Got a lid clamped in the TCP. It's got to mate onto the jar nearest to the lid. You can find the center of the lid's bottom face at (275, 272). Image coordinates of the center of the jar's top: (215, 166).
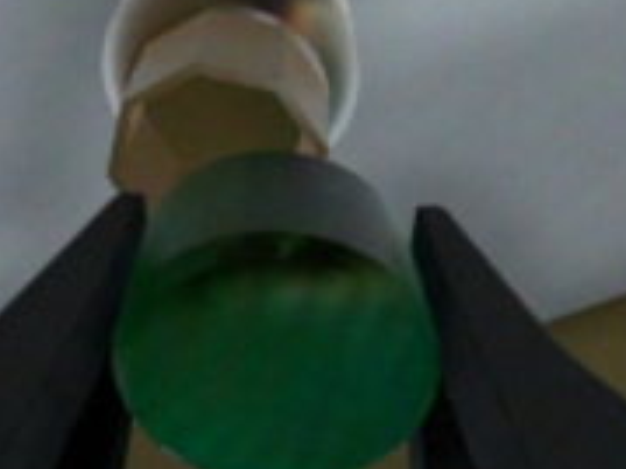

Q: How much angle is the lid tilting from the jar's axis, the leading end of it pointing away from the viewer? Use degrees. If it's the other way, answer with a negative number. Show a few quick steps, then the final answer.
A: If it were straight, the lid would be seen about 35° from end-on
It's seen about 28° from end-on
Its back end leans 35 - 28 = 7° toward the viewer, so its leading end points away from the viewer
Final answer: 7

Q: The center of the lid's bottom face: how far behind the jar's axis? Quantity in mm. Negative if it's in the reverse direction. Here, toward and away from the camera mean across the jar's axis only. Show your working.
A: Leading end at (275, 272), jar at (215, 166)
Gap along the axis ≈ 6.6 mm
Pushed straight on, it lands at (277, 242)
Its miss has a component of 68.8 px away from the viewer
Scale that way ≈ 6.97 px/mm
Offset = 68.8 / 6.97 = 9.9 mm
Final answer: 9.9
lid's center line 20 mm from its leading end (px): (272, 365)
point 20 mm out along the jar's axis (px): (199, 261)
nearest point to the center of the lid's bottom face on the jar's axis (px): (211, 194)
